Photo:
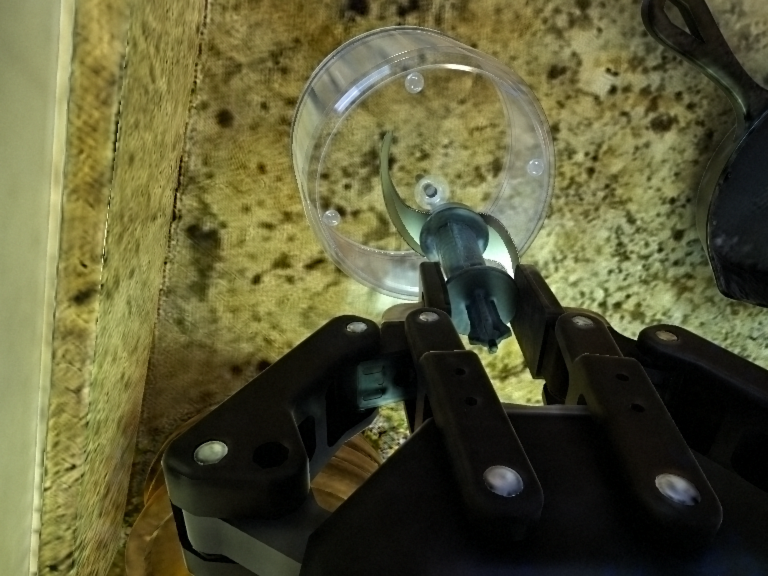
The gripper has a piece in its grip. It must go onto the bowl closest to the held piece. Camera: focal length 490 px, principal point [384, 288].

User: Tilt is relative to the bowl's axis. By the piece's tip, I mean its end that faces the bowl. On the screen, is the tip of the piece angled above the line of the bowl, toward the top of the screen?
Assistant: Yes
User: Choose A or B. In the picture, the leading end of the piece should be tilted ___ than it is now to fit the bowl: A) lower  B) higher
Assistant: A
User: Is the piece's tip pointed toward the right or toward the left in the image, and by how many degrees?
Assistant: Toward the right, 3.2°
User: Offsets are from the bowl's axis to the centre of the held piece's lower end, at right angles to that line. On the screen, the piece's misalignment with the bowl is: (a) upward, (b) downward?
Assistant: (b) downward
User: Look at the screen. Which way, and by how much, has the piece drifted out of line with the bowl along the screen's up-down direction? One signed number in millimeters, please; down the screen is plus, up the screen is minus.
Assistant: +14 mm
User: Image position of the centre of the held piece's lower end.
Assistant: [450, 229]
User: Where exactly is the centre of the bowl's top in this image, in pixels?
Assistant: [436, 192]
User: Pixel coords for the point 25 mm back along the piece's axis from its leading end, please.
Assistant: [460, 257]
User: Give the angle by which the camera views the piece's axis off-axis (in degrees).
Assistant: 27.6
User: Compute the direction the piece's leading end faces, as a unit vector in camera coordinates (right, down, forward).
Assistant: [-0.03, -0.54, 0.84]
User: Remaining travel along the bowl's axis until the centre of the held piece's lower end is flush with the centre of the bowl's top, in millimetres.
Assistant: 6 mm
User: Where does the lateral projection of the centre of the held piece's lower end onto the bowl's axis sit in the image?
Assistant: [438, 196]
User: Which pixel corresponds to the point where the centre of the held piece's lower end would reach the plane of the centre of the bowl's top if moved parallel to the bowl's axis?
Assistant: [448, 224]
